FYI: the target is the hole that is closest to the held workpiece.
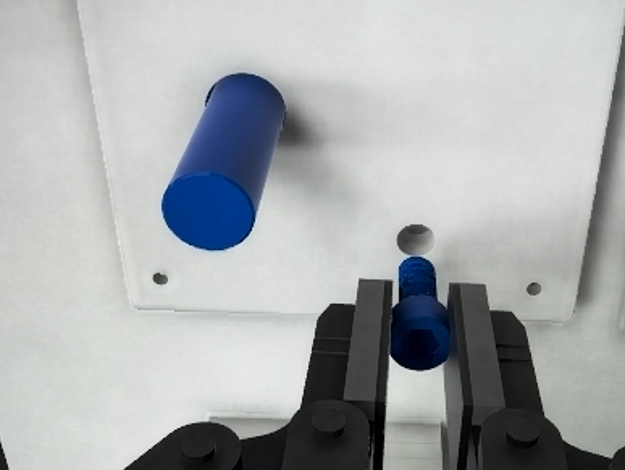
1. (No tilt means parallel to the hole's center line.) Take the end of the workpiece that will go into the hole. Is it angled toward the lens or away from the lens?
Away from the lens

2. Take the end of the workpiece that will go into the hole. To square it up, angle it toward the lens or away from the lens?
Toward the lens

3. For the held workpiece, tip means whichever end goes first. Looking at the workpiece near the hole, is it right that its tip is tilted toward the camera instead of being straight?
No
